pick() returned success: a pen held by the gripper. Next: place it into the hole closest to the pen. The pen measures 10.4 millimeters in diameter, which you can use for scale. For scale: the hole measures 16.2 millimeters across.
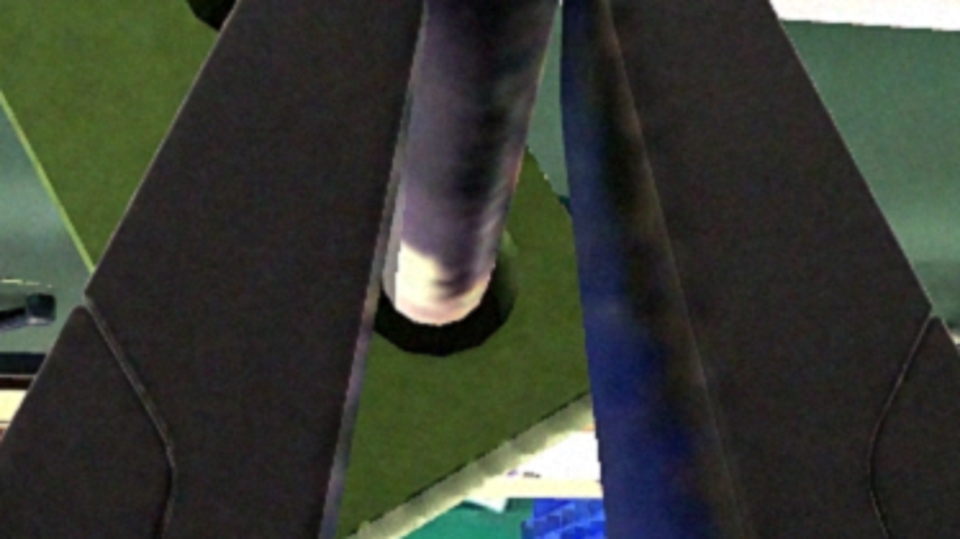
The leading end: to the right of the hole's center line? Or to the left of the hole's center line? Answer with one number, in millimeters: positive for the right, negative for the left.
-0.5
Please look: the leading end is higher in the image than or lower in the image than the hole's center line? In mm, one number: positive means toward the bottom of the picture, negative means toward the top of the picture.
2.5
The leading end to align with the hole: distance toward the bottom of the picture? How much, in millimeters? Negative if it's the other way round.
-2.5
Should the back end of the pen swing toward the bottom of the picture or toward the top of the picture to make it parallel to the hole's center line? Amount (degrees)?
5.8° down
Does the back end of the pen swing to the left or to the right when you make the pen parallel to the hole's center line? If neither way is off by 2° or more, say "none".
none
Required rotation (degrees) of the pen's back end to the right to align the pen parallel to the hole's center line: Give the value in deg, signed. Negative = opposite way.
-0.2
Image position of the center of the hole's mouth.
(437, 274)
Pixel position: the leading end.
(434, 279)
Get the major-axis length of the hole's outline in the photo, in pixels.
169
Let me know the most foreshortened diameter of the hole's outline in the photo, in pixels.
159
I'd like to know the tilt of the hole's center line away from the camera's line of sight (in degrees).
14.6
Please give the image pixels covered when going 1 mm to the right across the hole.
10.4
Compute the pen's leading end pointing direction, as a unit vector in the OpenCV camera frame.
[-0.19, 0.45, 0.87]
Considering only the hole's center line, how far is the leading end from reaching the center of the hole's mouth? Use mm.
Hard to tell from nearly end-on: about 0 to 17 mm. A look from the side would settle it.
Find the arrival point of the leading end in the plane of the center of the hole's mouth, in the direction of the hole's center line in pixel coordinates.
(430, 299)
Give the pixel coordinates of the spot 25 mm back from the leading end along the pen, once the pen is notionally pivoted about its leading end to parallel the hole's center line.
(450, 199)
